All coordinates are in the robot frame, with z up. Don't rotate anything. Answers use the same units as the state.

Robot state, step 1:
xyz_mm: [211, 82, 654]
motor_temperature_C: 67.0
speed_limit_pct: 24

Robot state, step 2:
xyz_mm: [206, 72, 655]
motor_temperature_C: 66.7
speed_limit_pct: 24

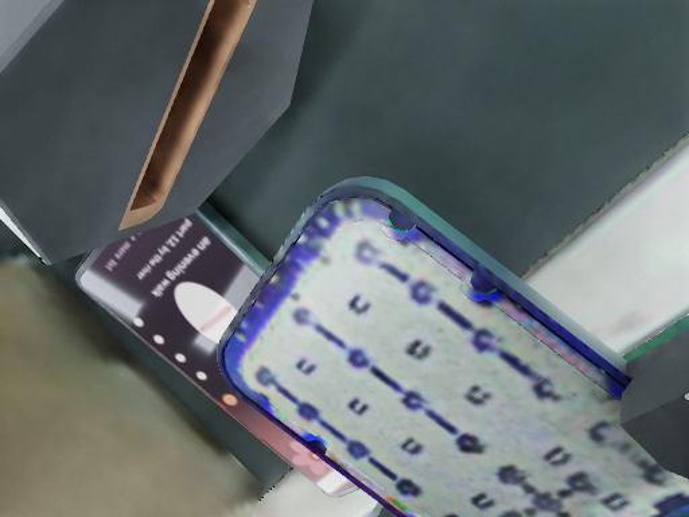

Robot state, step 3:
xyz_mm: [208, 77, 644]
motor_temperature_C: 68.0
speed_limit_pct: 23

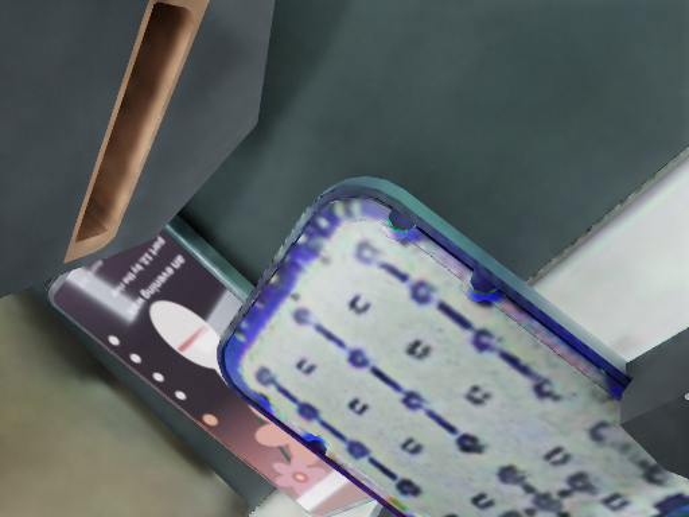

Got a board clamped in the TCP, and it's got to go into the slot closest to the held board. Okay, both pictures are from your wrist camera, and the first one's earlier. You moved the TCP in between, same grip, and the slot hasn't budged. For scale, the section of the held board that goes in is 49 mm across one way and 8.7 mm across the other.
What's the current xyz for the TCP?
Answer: [208, 77, 644]

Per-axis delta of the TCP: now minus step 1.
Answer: [-3, -5, -10]
